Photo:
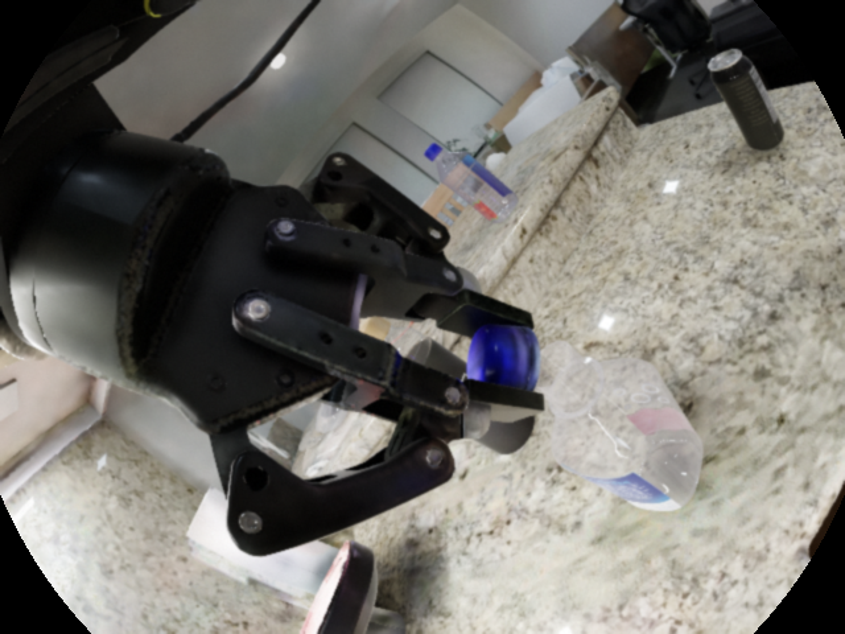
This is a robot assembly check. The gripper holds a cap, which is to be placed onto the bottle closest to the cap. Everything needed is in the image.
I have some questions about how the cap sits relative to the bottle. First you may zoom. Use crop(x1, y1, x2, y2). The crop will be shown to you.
crop(440, 290, 590, 440)
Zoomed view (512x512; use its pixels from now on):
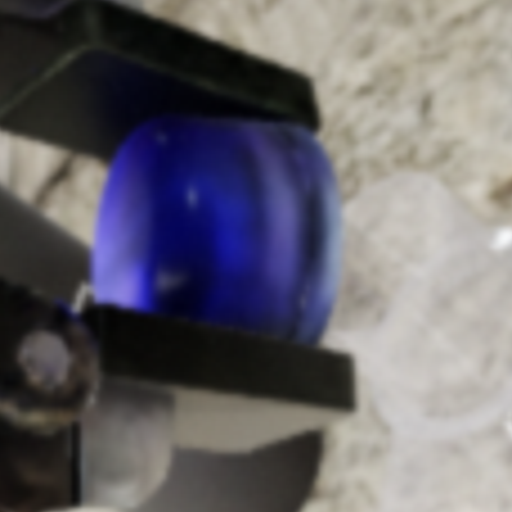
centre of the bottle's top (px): (373,256)
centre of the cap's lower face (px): (281,253)
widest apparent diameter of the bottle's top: 198 px
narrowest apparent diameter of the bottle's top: 119 px
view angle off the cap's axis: 62.9°
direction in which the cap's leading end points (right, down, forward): [0.98, 0.11, 0.14]
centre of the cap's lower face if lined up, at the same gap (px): (310,203)
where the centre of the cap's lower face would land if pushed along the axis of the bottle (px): (345,303)
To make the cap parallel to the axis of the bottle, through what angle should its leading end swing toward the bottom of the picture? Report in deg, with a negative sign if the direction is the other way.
29.1
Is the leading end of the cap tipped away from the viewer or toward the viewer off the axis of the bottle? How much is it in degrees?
toward, 2.0°
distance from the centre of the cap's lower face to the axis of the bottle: 7.0 mm
